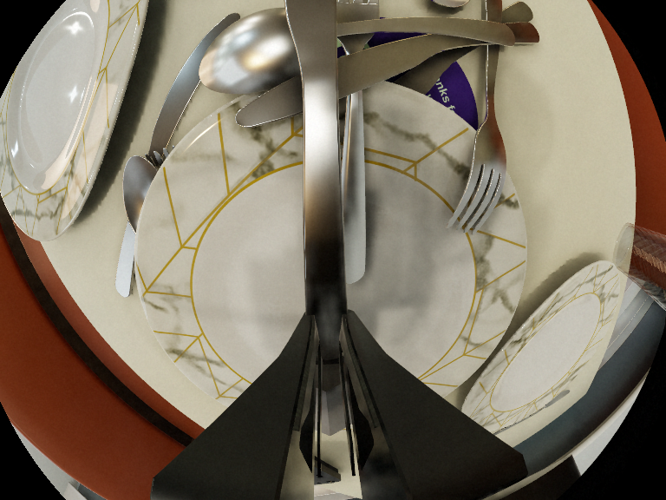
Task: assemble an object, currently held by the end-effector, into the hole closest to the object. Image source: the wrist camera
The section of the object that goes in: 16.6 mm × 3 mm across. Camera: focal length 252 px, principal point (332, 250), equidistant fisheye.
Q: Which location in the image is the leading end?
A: (328, 357)
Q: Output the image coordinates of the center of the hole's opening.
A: (324, 360)
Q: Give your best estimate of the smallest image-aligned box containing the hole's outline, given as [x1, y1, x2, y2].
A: [304, 355, 345, 365]
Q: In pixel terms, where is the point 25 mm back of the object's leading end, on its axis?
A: (326, 314)
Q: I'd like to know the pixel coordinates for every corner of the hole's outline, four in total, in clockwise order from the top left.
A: (304, 357), (344, 355), (345, 363), (304, 365)
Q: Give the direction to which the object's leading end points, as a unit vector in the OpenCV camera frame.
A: [0.03, 0.91, 0.42]
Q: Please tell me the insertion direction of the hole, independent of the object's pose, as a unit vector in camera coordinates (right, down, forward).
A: [0.03, 0.93, 0.37]
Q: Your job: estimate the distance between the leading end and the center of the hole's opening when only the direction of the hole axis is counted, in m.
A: 0.0029 m
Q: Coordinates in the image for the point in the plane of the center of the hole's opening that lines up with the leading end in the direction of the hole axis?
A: (329, 361)
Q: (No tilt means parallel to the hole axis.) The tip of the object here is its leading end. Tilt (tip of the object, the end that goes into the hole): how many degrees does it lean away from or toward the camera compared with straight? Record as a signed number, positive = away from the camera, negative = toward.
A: 2.6°
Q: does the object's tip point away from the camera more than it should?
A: yes
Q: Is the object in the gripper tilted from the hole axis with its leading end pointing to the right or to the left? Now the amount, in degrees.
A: left, 0.2 degrees
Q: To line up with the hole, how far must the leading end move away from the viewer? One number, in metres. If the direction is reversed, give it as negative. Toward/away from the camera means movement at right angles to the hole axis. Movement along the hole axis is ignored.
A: +0.0009
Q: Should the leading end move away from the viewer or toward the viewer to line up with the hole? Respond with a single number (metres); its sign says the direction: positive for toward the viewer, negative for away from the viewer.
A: -0.0009
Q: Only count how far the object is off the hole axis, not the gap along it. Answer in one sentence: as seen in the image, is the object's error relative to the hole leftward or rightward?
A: Its error is rightward.
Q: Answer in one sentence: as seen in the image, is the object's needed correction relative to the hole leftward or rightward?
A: Its needed correction is leftward.
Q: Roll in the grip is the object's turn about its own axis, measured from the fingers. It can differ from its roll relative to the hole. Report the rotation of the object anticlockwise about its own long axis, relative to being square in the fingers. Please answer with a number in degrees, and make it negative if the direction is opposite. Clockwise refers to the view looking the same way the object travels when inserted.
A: -0.6
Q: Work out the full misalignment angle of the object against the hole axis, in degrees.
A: 2.6 degrees
